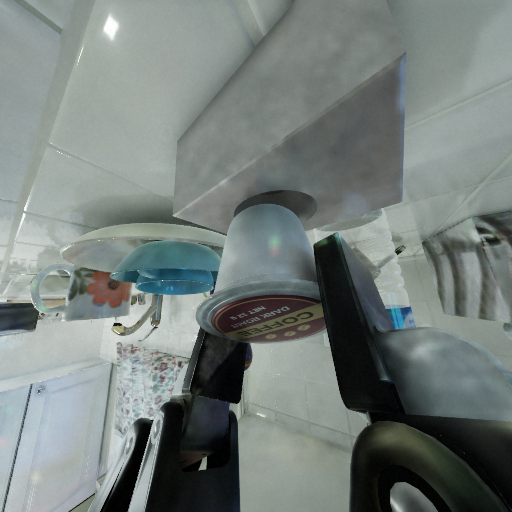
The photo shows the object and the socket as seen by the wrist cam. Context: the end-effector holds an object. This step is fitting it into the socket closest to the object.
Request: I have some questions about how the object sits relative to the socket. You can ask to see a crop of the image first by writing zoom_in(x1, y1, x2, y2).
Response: zoom_in(120, 120, 360, 360)
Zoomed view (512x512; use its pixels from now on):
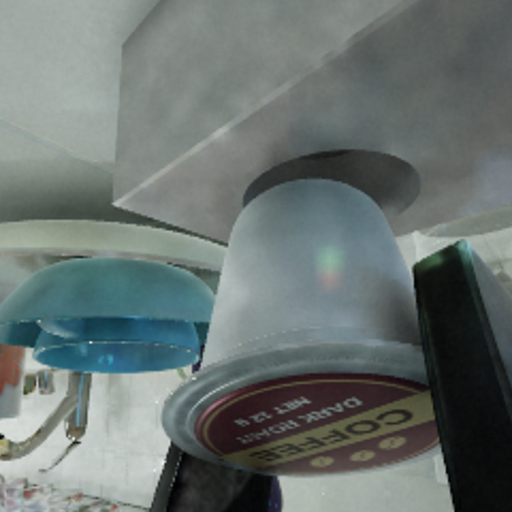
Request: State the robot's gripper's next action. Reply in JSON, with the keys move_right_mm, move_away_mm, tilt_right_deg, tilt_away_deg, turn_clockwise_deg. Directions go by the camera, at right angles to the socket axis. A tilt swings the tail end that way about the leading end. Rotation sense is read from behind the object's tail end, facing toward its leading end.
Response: {"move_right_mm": 5.8, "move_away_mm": -3.0, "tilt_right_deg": -1, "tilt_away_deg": 27, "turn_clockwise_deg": 0}
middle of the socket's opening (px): (330, 203)
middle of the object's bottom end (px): (309, 244)
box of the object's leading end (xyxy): [231, 175, 386, 294]
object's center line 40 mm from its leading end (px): (322, 401)
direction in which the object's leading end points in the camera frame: [-0.02, -0.75, 0.66]
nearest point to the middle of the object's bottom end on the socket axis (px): (333, 237)
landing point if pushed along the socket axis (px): (306, 211)
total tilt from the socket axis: 27°
